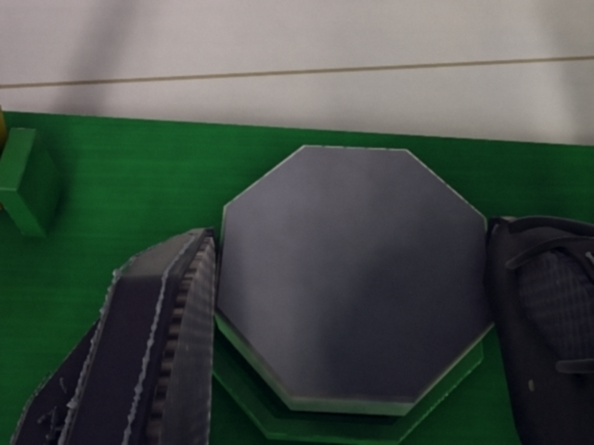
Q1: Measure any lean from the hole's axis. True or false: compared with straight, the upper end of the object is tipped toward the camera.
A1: True

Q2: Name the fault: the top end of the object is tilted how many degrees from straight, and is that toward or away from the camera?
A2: 4 degrees toward the camera

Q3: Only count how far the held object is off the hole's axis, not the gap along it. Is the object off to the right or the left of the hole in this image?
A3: The right

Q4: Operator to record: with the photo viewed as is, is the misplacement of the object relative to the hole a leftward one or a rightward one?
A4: Rightward

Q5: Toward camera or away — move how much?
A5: 2 mm away from the camera.

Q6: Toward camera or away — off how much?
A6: 2 mm toward the camera.

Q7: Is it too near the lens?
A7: Yes
